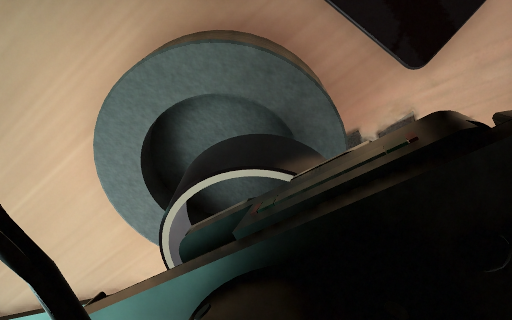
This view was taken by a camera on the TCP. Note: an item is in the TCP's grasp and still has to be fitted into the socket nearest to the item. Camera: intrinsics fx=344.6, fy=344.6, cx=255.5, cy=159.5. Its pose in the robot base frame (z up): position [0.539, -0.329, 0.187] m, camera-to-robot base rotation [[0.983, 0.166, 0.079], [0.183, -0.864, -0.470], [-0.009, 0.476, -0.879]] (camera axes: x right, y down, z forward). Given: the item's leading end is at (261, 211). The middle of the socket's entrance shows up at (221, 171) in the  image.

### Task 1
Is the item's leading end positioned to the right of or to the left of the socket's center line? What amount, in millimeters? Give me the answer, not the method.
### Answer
22.3 mm right
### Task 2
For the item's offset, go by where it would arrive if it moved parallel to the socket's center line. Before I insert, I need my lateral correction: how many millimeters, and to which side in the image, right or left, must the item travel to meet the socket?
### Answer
22.3 mm, left
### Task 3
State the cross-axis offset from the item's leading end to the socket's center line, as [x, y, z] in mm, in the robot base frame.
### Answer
[-23.1, 8.0, 0.0]
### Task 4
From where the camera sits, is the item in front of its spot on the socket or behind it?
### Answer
behind
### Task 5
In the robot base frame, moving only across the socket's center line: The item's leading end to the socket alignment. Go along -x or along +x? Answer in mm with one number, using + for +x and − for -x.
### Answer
-23.1
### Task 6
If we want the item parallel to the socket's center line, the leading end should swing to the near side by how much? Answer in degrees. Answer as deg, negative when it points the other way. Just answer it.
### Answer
0
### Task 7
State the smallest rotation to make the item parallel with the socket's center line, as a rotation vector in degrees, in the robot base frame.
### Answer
[0, 4, 0]
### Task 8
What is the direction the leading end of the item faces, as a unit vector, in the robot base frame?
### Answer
[0.06, 0.00, -1.00]
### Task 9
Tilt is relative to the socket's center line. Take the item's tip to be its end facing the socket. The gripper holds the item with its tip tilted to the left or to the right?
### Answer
The tip is tilted to the right.
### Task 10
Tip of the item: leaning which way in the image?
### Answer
Right
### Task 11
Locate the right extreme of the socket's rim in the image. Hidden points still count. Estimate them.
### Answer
(301, 178)
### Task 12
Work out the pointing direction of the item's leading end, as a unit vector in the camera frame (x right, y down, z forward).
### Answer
[0.07, -0.47, 0.88]
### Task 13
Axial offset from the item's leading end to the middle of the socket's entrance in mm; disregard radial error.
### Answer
18.8 mm
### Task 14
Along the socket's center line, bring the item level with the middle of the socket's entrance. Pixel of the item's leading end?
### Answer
(261, 190)
